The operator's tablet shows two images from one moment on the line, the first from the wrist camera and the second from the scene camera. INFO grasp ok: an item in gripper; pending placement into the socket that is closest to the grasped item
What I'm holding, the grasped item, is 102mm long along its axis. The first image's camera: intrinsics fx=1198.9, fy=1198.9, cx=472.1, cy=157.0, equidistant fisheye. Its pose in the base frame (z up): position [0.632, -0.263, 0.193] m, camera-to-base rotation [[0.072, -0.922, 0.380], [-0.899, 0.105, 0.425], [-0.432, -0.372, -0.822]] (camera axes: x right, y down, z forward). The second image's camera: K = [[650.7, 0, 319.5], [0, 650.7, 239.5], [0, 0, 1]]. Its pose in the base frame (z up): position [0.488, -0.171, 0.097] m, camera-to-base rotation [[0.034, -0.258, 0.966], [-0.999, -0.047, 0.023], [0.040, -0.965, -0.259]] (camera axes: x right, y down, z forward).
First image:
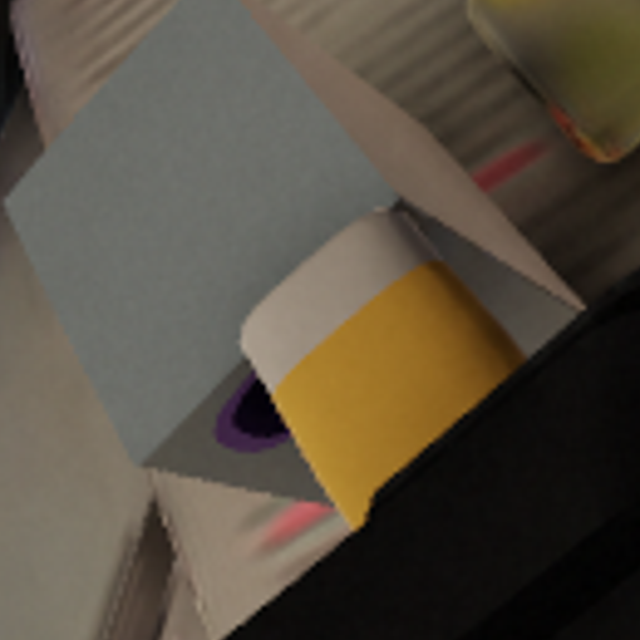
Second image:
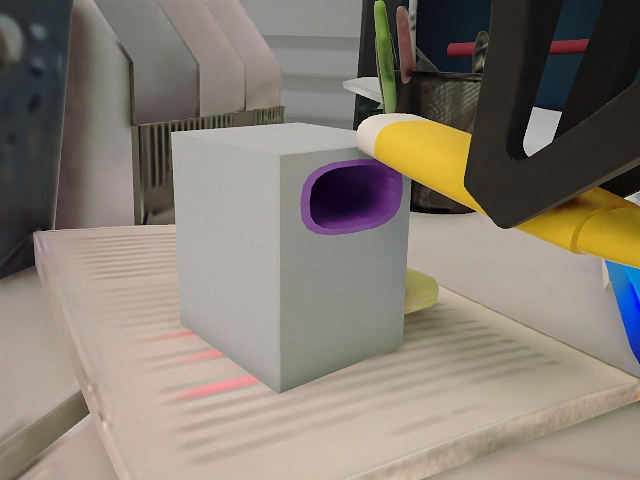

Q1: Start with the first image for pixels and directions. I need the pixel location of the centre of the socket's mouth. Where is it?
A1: (331, 355)
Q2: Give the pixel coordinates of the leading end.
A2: (318, 272)
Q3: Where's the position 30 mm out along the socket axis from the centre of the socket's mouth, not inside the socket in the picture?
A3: (453, 527)
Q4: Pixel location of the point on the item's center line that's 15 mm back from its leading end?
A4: (387, 370)
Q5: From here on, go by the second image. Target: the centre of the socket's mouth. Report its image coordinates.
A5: (354, 196)
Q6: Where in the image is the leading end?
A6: (388, 132)
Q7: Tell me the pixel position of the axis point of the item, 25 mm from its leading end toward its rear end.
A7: (452, 160)
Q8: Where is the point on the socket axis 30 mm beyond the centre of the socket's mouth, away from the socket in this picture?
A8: (439, 218)
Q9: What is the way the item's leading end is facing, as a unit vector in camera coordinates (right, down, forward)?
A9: [-0.58, -0.40, 0.71]
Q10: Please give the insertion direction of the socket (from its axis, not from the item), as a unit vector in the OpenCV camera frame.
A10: [-0.65, -0.22, 0.73]
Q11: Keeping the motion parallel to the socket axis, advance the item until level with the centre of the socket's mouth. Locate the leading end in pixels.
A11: (384, 131)
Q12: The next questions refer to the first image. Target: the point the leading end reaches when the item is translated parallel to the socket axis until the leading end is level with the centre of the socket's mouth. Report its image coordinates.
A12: (312, 264)
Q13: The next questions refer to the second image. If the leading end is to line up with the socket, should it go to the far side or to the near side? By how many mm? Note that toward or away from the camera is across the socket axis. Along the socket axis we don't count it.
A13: Near side, 6.4 mm
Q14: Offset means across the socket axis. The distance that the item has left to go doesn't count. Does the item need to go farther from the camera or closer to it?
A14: Closer to the camera, by 6.4 mm.
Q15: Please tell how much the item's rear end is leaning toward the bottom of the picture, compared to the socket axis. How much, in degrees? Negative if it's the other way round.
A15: +11
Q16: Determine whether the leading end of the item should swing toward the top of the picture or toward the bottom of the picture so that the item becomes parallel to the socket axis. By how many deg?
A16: Down, 11 degrees
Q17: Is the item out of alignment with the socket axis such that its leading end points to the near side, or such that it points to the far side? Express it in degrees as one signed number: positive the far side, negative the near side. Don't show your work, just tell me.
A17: +2
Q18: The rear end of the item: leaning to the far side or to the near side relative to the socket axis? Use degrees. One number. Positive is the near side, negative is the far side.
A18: +2
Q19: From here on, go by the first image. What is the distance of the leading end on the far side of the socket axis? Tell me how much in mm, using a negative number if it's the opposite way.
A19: -19.7
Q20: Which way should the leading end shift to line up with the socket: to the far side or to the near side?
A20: Far side
